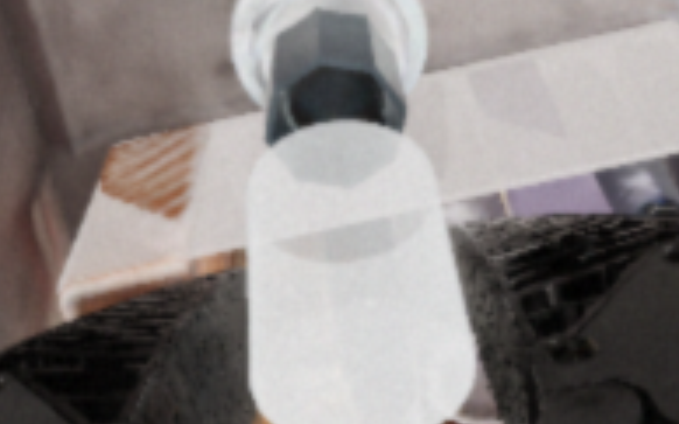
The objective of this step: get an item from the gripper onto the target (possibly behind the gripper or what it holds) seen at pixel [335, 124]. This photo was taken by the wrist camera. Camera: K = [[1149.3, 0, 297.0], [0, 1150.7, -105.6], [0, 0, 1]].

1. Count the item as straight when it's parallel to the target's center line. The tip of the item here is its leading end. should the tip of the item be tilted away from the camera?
yes

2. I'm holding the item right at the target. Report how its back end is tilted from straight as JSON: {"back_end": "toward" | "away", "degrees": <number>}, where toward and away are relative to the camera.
{"back_end": "away", "degrees": 15}

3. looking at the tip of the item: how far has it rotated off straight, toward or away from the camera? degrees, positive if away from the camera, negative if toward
-15°

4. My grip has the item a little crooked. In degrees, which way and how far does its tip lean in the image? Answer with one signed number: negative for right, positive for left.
2°

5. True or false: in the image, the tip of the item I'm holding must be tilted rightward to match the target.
True

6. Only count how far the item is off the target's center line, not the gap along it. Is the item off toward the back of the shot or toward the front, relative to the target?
Toward the back
